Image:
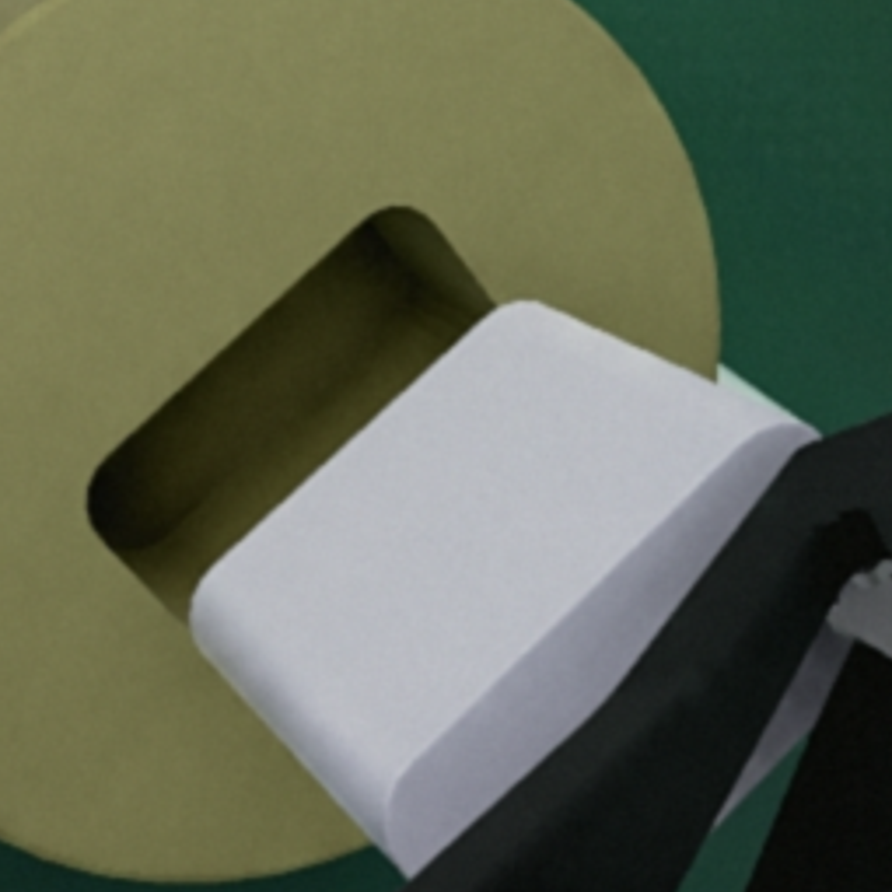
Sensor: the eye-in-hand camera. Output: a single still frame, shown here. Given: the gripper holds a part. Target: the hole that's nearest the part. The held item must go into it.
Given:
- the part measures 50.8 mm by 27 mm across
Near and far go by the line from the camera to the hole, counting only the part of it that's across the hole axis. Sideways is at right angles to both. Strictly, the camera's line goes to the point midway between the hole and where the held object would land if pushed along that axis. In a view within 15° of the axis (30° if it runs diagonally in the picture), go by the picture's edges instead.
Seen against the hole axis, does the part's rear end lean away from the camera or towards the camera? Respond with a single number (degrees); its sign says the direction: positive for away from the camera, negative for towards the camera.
-5
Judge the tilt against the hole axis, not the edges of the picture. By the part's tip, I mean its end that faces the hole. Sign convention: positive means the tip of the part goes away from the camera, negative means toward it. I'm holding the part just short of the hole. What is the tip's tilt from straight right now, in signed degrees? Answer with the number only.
5
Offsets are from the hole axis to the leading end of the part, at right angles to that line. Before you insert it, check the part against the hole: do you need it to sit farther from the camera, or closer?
Closer
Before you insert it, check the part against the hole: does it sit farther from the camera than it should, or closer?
Farther
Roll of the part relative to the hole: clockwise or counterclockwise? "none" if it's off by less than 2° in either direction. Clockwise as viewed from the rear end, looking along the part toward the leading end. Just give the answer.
none
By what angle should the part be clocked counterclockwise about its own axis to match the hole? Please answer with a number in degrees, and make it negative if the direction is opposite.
1
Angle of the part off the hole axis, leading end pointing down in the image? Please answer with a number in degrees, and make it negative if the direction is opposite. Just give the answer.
0
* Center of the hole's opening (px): [307, 419]
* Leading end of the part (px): [424, 527]
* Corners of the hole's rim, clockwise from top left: [61, 497], [404, 181], [528, 349], [210, 655]
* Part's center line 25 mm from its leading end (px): [529, 604]
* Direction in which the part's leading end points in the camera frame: [-0.45, -0.18, 0.88]
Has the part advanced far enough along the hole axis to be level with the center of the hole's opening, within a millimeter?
No
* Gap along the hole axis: 27.7 mm
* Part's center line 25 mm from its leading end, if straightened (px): [543, 616]
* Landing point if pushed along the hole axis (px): [314, 446]
